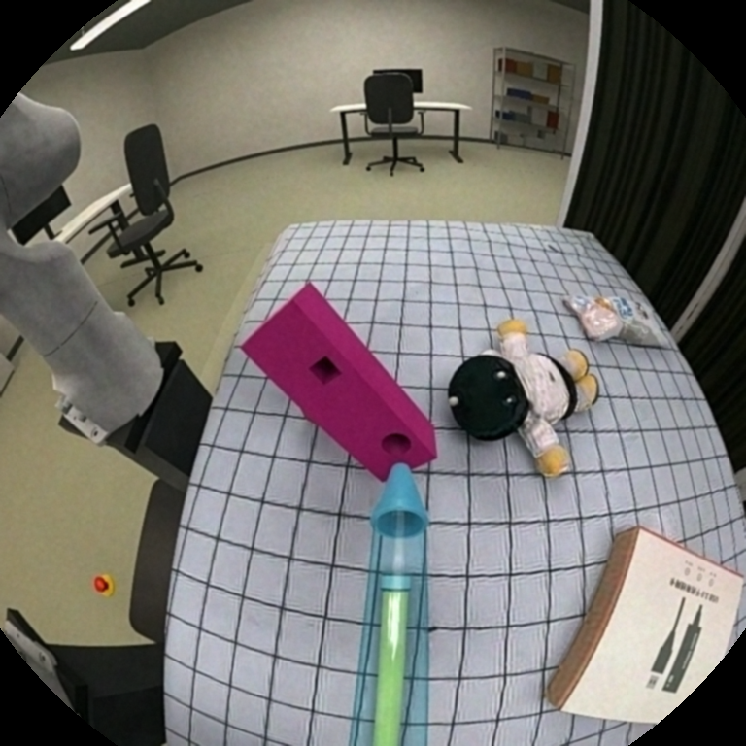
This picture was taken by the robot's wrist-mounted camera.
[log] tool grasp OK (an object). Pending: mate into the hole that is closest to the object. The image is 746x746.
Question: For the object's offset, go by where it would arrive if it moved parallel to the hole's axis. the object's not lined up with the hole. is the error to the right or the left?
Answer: to the right
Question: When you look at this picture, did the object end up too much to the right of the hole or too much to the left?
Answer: right
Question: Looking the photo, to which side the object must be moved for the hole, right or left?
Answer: Left
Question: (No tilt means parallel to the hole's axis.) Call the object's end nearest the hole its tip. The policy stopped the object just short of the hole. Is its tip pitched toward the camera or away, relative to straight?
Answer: Its tip is pitched away from the camera.
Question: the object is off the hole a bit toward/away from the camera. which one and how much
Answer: away, 3.4 mm
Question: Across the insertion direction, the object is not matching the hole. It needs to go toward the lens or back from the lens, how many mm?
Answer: Toward the lens, 3.4 mm.
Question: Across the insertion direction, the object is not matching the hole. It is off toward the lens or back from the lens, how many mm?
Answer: Back from the lens, 3.4 mm.
